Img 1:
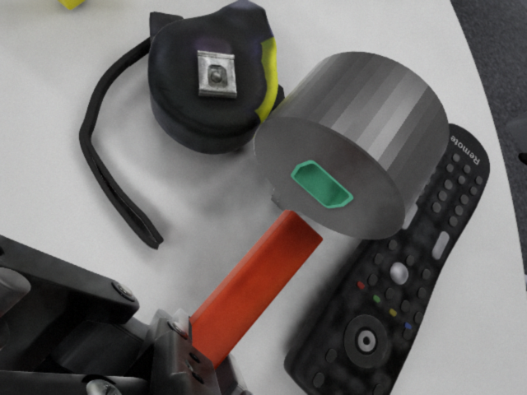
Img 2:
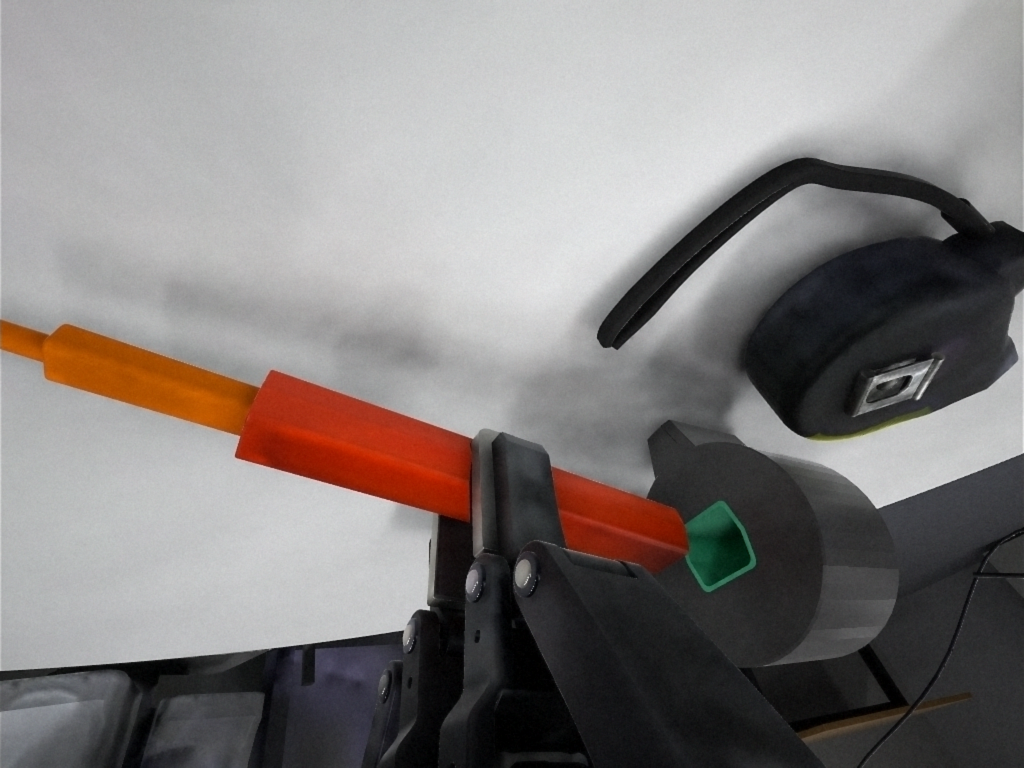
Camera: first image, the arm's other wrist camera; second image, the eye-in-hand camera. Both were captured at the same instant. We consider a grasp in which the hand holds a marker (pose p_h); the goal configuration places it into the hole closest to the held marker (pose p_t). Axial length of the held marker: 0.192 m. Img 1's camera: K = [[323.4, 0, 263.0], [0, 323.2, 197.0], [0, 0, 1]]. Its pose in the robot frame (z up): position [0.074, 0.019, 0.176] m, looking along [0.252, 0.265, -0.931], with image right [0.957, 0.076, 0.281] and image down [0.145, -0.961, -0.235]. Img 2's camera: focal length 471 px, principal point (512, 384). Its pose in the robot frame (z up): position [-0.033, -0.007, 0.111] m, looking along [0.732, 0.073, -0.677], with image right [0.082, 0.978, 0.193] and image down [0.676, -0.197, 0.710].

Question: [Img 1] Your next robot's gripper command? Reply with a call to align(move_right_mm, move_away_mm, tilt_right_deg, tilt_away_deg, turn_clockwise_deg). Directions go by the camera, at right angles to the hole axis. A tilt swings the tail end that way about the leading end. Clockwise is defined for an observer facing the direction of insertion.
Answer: align(-3.8, -4.1, 4, -9, 0)
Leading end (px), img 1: (302, 225)
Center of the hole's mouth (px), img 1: (320, 186)
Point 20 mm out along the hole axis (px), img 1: (294, 220)
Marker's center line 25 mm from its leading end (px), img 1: (264, 270)
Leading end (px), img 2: (665, 540)
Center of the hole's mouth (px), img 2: (714, 545)
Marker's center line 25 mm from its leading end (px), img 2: (608, 523)
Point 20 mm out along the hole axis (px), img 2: (674, 543)
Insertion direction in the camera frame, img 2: [0.86, 0.21, 0.46]
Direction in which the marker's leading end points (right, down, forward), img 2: [0.86, 0.35, 0.36]
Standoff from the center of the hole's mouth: 18.0 mm
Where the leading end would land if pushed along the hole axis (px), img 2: (700, 543)
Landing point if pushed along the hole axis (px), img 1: (324, 194)
